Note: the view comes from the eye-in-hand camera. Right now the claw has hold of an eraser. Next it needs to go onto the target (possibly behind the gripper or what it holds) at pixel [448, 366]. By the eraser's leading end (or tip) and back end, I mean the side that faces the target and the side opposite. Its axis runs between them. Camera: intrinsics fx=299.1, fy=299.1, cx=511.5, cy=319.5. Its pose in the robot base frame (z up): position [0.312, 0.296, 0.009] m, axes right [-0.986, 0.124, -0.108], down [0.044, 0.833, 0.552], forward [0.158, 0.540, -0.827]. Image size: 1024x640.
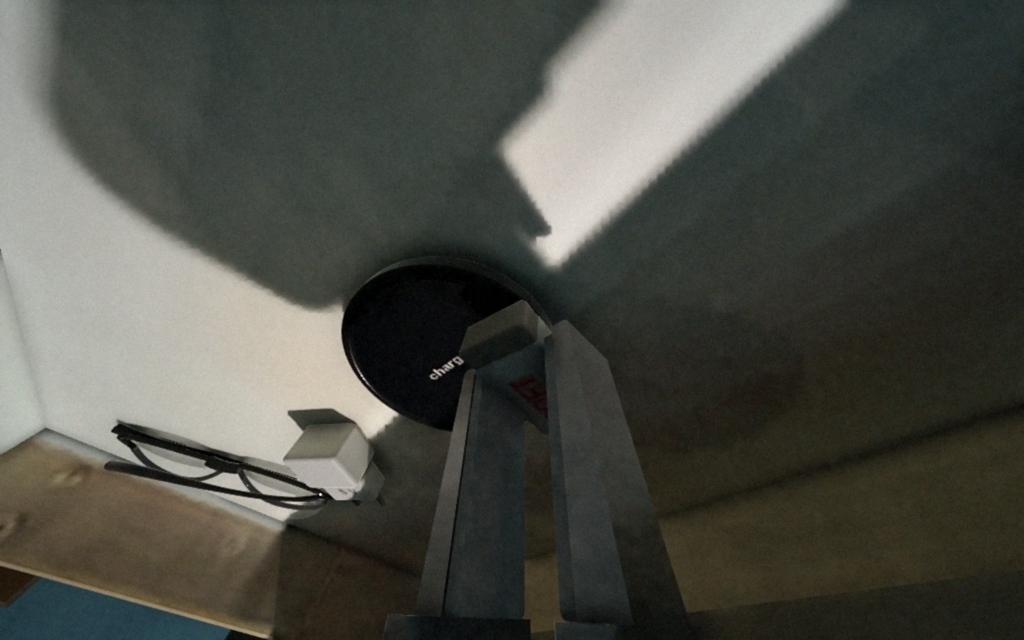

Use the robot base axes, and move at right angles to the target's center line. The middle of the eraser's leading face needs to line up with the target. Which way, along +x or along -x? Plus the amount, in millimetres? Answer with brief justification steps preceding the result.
Move right ≈ -27.6 mm, along [-0.93, 0.36, 0.00]
Move to the far side ≈ 32.1 mm, along [0.36, 0.93, 0.00]
x: -27.6 × -0.93 + 32.1 × 0.36 = 37.2 mm
So: +x, 37.2 mm
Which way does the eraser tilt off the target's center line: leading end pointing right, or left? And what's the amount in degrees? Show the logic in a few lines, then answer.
Leading end at (534, 359)
10 mm back along its center line: (533, 385)
If it were straight, that would be at (532, 383)
The difference has a component of 0.8 px right
At about 3.72 px/mm, that's 0.8 / 3.72 = 0.2 mm
Its back end leans asin(0.2 / 10) = 1° that way, so its leading end points left
So: Left, 1°
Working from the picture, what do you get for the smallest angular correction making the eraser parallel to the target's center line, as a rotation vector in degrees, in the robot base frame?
[3, 0, 0]
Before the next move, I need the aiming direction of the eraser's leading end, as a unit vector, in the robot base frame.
[0.00, -0.05, -1.00]
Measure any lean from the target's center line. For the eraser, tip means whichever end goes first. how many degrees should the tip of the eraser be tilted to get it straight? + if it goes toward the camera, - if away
-3°
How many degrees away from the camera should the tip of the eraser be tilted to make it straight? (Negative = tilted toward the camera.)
3°
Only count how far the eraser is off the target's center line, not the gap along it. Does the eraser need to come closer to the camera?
No.
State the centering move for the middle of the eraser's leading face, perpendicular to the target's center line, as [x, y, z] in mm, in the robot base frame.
[37.4, 19.8, 0.0]
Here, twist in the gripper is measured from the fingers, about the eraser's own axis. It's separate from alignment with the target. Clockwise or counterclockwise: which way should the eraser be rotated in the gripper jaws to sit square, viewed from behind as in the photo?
Counterclockwise
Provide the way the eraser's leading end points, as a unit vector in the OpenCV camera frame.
[0.10, -0.59, 0.80]
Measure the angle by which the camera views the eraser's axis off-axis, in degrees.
44°
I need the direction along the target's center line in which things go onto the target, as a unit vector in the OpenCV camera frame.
[0.11, -0.55, 0.83]
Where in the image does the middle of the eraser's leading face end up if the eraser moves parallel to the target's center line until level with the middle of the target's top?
(537, 321)
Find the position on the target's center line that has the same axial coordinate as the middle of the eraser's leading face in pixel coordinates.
(432, 404)
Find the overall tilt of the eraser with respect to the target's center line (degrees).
3°
